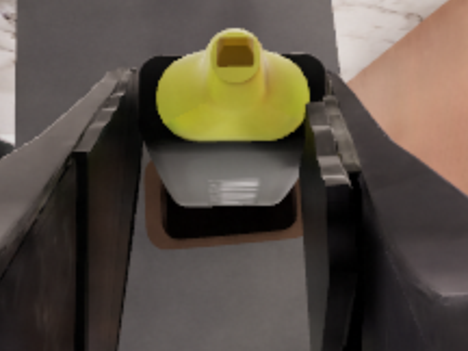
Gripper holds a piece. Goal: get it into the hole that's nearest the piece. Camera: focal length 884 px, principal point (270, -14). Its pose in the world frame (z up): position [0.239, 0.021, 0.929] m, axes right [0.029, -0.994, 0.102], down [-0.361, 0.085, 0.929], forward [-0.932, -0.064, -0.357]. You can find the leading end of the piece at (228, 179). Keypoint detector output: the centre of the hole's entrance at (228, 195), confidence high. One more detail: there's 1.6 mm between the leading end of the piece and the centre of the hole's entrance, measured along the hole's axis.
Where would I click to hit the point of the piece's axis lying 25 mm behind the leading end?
(229, 158)
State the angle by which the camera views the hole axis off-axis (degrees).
8
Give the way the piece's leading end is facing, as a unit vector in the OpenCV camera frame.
[-0.05, 0.37, 0.93]
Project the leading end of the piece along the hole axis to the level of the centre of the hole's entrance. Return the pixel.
(228, 180)
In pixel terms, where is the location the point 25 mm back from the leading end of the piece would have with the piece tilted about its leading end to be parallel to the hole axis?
(226, 159)
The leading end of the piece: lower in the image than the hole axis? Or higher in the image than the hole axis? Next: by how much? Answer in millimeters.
3 mm higher
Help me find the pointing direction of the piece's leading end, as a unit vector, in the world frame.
[-1.00, 0.02, 0.00]
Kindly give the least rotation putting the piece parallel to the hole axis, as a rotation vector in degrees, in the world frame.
[0, 0, 1]
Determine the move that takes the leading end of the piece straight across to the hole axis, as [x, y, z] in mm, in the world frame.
[0.0, 0.4, 3.4]
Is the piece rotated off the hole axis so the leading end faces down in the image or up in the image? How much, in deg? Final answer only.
0 degrees
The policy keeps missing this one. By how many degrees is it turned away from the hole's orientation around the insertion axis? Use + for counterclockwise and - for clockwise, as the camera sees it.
-4°
